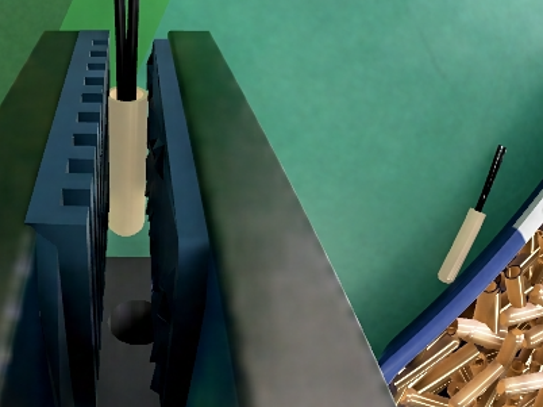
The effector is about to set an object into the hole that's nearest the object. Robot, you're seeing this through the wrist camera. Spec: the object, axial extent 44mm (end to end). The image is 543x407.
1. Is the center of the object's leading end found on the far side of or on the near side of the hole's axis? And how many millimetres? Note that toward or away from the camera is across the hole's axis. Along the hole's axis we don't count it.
3.2 mm to the near side

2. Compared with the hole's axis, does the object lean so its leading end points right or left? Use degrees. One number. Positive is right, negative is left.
0

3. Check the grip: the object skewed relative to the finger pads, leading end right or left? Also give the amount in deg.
0 degrees

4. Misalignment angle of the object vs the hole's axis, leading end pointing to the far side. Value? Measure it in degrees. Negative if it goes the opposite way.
0

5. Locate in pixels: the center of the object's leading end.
(125, 228)

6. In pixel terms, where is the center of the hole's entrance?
(138, 321)

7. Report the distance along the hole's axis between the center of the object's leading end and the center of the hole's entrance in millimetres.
25.8 mm

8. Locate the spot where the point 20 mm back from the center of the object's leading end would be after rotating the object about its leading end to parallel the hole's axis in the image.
(127, 113)

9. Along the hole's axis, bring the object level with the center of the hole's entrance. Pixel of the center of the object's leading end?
(123, 334)

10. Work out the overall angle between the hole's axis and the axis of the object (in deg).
1
